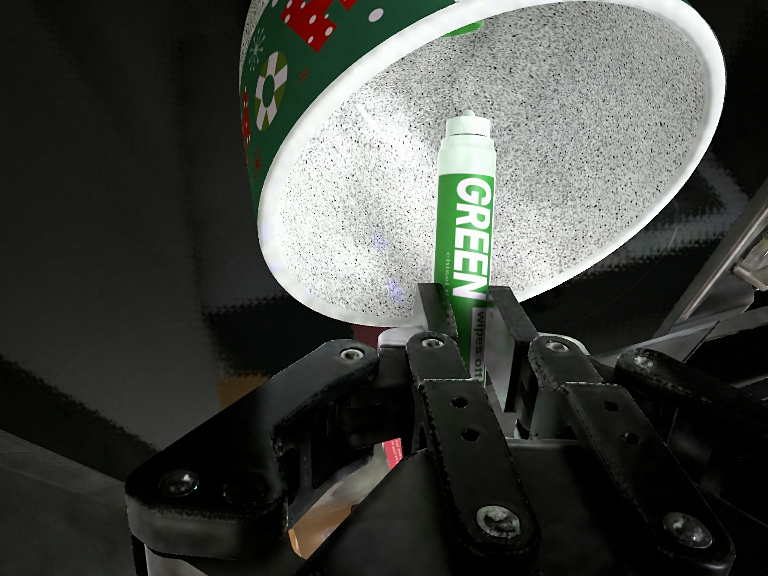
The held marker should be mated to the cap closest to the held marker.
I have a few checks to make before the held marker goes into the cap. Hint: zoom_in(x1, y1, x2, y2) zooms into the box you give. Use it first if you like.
zoom_in(290, 0, 620, 330)
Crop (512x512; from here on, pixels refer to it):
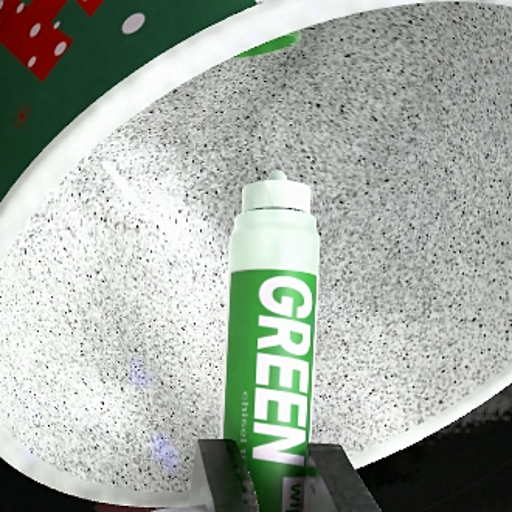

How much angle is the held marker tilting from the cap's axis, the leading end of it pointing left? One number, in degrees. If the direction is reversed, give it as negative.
-10

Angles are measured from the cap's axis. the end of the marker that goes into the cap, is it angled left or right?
right

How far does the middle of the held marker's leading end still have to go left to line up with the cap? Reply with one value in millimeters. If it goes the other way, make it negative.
0.4

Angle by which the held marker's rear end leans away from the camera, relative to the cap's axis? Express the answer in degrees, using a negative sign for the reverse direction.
-12

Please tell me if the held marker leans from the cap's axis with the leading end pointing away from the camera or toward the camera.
Away

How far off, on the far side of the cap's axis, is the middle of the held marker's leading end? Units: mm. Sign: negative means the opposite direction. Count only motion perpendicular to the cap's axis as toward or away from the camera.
0.0
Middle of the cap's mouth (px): [259, 46]
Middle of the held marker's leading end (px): [277, 170]
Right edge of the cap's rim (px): [296, 38]
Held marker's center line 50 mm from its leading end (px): [265, 422]
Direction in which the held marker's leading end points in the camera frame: [0.04, -1.00, -0.03]
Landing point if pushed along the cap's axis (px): [261, 46]
